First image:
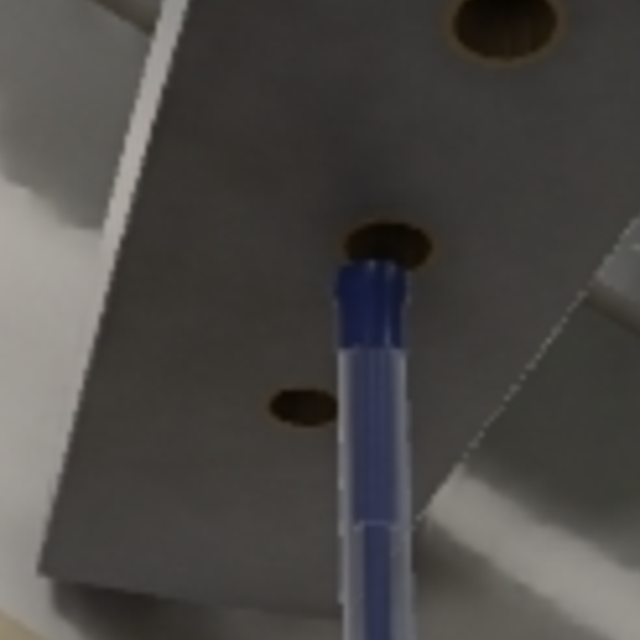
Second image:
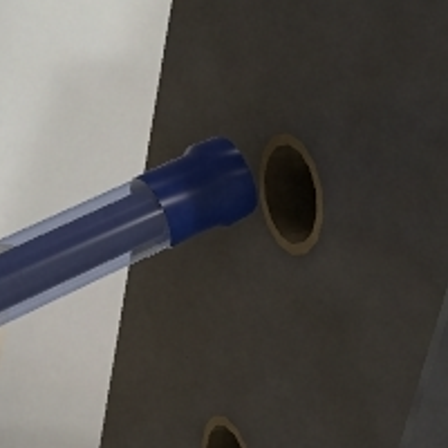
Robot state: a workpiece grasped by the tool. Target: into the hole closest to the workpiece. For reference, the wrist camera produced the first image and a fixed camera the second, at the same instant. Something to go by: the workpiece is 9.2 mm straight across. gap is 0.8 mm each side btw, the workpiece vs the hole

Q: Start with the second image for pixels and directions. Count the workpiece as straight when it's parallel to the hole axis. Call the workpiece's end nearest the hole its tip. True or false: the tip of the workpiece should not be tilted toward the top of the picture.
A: True
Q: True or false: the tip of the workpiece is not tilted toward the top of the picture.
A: False
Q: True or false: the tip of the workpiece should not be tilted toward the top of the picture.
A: True
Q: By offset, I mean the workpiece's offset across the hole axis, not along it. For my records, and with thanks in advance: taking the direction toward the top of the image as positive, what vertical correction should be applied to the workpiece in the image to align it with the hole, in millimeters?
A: -2.9 mm
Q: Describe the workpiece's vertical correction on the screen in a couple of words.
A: Move it down
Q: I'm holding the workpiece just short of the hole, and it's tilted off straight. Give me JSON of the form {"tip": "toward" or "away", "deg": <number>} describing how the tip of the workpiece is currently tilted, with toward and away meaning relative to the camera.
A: {"tip": "toward", "deg": 4}
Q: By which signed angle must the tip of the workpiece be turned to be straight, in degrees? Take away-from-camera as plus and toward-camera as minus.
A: +4°
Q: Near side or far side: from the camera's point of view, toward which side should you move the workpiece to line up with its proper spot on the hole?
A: Near side
